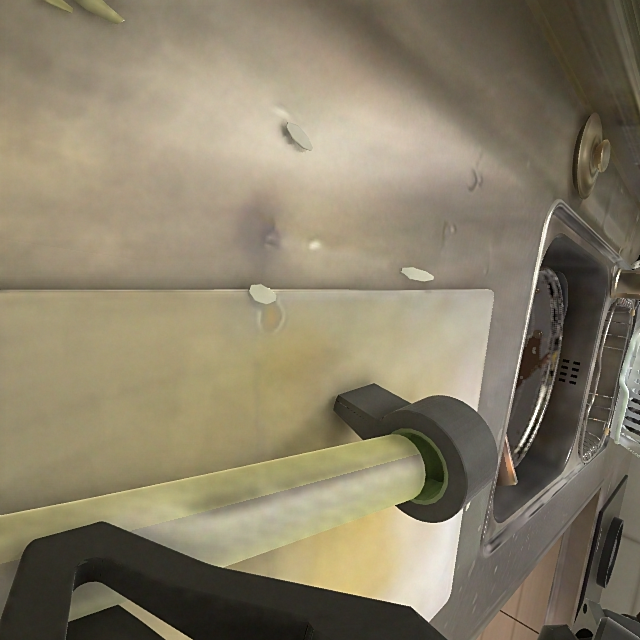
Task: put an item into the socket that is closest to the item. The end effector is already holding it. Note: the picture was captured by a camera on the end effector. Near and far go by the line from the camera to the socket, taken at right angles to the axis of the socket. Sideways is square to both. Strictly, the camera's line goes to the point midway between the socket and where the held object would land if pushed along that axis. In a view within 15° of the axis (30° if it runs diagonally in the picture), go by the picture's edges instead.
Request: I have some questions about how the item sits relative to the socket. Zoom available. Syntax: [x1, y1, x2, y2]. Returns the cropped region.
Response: [240, 390, 490, 640]
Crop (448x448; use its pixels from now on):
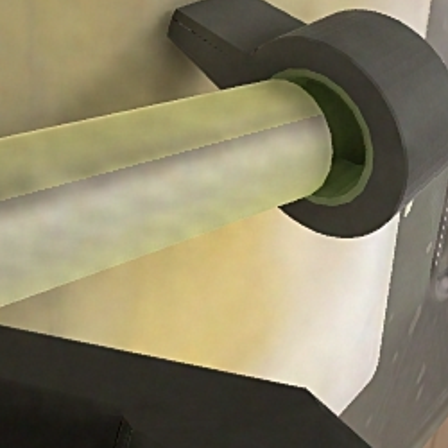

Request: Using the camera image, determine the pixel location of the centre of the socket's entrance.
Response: (310, 136)

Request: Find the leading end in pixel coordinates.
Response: (286, 137)

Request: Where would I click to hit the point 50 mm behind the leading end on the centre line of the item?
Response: (125, 177)

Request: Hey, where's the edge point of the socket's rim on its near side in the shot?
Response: (352, 111)

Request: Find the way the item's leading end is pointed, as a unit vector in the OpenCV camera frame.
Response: [0.75, 0.08, 0.66]

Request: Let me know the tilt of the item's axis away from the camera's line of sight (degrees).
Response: 40°

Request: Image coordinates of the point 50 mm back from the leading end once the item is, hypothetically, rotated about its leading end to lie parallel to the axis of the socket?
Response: (137, 226)

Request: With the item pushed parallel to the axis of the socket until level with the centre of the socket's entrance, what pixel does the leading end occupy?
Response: (292, 133)

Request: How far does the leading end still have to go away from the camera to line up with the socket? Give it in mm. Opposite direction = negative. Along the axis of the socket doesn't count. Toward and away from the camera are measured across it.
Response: -4

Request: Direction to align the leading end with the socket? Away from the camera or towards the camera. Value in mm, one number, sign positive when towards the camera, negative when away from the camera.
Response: 4

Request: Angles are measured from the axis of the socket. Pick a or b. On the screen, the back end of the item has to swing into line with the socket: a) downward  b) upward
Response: a
